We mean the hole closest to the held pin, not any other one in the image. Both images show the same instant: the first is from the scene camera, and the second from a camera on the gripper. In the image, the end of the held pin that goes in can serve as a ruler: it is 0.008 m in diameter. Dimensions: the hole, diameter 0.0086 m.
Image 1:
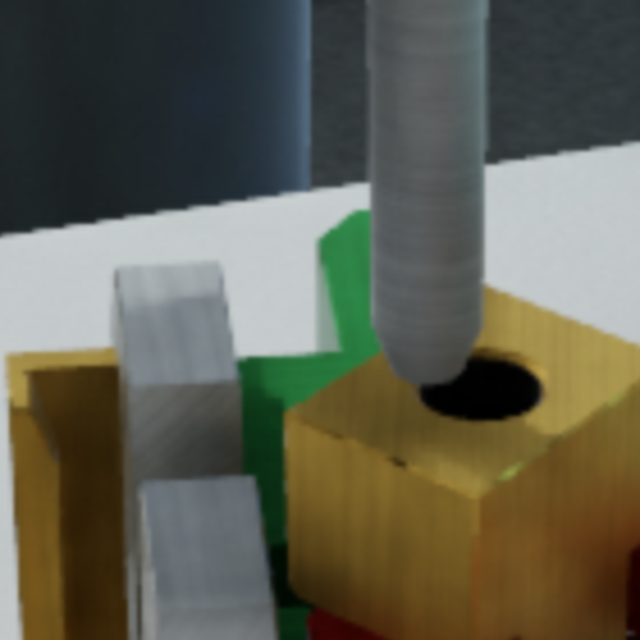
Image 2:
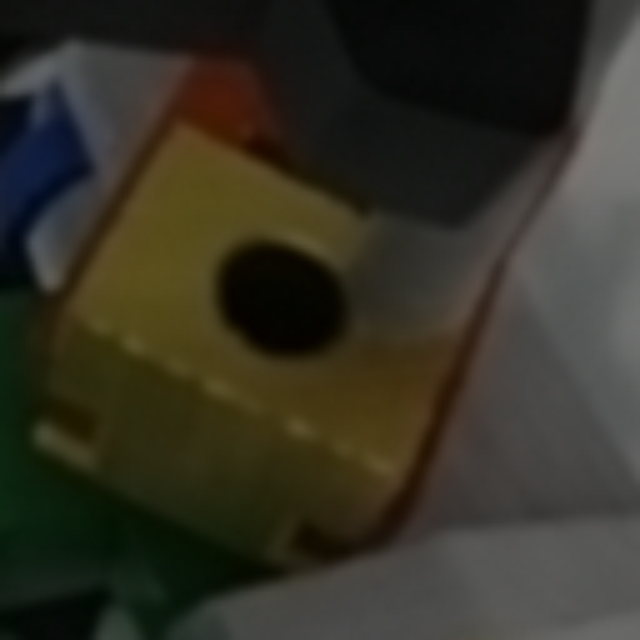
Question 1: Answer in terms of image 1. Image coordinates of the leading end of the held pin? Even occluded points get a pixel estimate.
(427, 369)

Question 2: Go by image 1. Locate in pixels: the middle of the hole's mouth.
(480, 385)

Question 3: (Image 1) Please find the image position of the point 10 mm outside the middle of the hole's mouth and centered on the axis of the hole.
(483, 267)

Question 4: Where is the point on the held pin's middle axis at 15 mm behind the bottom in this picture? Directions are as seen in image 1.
(427, 183)

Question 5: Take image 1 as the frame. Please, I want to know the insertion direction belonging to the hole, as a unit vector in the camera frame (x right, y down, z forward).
[-0.02, 0.85, 0.53]

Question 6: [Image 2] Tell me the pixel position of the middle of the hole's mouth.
(283, 296)

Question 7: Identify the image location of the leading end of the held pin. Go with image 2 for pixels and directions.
(394, 308)

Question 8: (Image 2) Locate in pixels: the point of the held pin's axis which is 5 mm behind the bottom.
(411, 276)

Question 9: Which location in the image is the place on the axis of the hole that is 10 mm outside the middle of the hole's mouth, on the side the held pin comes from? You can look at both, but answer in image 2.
(312, 230)

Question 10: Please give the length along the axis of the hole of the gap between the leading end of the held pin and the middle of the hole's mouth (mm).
4.8

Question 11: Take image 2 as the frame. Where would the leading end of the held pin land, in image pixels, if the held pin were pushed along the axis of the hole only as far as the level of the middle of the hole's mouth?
(378, 337)

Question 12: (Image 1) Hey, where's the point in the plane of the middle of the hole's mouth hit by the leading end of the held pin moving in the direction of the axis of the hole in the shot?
(426, 425)

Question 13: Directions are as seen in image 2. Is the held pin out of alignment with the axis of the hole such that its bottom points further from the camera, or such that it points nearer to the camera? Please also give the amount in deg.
1° further

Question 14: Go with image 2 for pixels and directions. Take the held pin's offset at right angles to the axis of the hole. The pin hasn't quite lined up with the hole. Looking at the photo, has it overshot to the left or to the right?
It has overshot to the right.

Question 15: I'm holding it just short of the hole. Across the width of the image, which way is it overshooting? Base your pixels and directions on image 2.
To the right.
